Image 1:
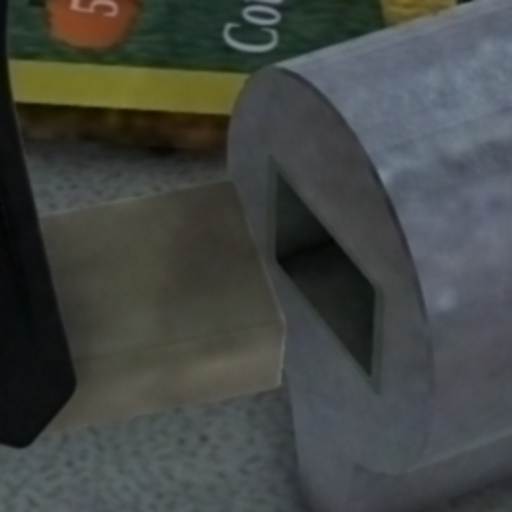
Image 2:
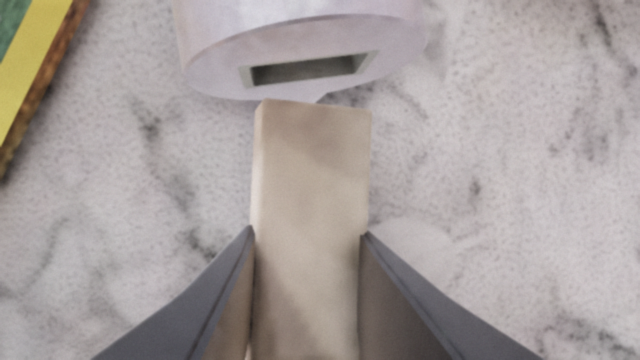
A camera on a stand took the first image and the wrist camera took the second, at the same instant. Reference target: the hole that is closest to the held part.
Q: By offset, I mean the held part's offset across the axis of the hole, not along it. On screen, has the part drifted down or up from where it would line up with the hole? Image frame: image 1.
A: Up
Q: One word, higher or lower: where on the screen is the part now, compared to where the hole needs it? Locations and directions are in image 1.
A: higher
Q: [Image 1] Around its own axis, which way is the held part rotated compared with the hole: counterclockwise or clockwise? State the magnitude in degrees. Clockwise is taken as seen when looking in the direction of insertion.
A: clockwise, 11 deg
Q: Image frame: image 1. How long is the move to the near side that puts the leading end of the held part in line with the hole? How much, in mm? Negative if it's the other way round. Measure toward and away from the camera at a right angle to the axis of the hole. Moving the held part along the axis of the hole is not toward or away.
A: -1
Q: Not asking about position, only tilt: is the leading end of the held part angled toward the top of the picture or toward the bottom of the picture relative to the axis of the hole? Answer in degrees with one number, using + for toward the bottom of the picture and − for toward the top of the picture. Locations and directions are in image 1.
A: 8
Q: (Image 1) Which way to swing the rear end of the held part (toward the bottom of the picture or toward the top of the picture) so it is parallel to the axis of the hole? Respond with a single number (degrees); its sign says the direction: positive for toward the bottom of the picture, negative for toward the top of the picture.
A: 8
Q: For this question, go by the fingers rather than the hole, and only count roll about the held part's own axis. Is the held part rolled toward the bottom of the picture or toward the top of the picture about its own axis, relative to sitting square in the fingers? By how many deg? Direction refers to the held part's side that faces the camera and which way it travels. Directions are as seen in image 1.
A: down, 12 deg
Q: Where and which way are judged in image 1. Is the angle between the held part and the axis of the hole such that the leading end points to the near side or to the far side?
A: near side
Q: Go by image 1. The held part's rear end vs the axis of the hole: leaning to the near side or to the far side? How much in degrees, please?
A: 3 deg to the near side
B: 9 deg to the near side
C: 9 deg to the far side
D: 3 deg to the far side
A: C
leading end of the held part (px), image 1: (257, 282)
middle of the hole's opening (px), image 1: (323, 273)
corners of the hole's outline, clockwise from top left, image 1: (276, 169), (375, 288), (371, 379), (275, 259)
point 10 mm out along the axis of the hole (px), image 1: (257, 296)
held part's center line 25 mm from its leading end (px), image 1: (74, 318)
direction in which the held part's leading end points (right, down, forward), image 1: [0.96, -0.19, 0.20]
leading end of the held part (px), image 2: (312, 108)
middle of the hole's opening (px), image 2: (307, 70)
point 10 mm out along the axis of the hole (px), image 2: (313, 111)
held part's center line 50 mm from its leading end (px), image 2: (302, 319)
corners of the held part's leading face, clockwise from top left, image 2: (263, 96), (373, 108), (350, 118), (254, 108)
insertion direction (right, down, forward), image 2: [-0.15, -0.99, -0.01]
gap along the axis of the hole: 10 mm
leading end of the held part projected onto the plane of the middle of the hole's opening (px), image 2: (305, 68)
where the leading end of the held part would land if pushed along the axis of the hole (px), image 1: (322, 260)
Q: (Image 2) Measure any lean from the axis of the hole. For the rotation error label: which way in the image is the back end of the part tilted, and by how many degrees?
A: Left, 11°
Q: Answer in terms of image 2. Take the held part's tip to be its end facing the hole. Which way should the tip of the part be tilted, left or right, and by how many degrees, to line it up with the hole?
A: Left, 11 degrees
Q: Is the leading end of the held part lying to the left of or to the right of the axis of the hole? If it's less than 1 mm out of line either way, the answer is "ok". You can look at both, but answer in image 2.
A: ok
